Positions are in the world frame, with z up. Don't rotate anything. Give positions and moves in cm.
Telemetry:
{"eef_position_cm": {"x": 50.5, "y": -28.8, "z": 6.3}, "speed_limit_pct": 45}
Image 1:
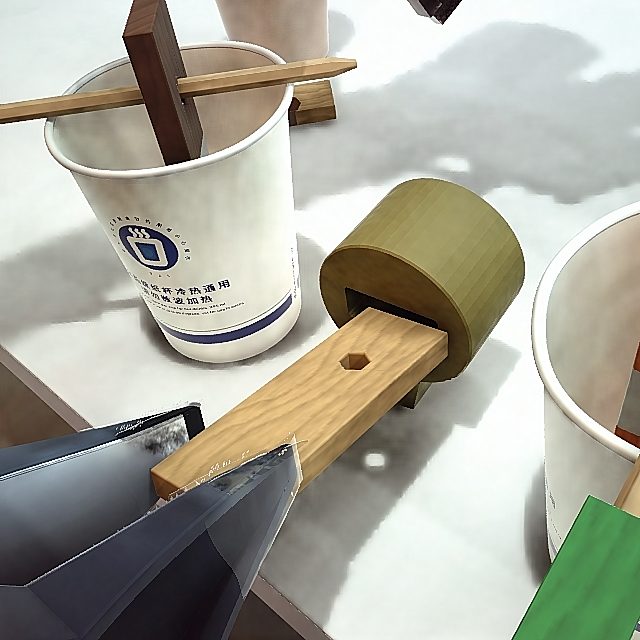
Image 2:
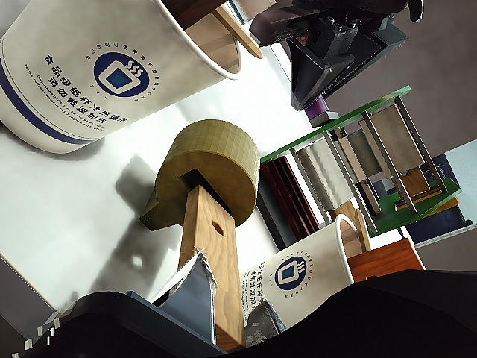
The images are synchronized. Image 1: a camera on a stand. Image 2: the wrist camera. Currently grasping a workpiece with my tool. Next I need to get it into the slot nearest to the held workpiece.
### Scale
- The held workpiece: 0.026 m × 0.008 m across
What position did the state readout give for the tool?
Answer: {"x": 50.5, "y": -28.8, "z": 6.3}
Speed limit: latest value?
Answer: 45%
